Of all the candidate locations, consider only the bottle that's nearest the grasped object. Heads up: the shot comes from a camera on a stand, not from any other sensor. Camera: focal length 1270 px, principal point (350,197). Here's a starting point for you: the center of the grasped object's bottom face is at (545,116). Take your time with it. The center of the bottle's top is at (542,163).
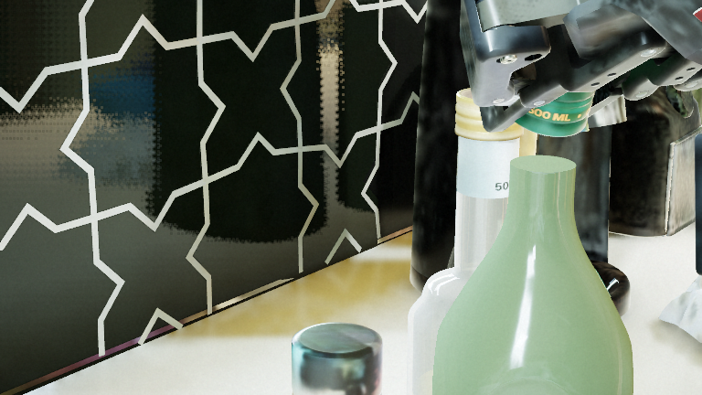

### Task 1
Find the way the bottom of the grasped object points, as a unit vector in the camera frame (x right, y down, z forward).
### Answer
[-0.14, 0.81, 0.57]

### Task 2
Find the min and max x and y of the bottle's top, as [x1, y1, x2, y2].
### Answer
[510, 155, 575, 172]

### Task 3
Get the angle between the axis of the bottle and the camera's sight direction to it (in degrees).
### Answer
75°

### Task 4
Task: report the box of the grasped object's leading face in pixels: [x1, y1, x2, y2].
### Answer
[505, 95, 585, 138]

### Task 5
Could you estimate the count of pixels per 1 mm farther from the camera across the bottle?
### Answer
0.7

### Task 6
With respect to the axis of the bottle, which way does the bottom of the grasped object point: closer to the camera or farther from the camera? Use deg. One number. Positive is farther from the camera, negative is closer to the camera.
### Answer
17

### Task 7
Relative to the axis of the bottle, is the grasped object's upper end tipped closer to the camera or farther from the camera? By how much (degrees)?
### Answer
closer, 17°

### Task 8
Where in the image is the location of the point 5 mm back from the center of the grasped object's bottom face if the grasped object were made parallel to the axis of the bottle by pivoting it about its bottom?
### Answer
(545,103)

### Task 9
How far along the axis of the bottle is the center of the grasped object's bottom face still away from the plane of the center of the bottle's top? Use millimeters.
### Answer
19 mm

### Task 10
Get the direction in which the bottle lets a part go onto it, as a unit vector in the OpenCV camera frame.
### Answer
[-0.01, 0.96, 0.29]

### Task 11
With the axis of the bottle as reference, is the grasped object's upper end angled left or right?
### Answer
right

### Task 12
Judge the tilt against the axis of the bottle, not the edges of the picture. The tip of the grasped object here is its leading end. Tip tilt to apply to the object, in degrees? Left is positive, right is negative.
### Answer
-11°

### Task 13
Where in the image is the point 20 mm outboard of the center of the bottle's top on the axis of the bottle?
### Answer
(545,112)
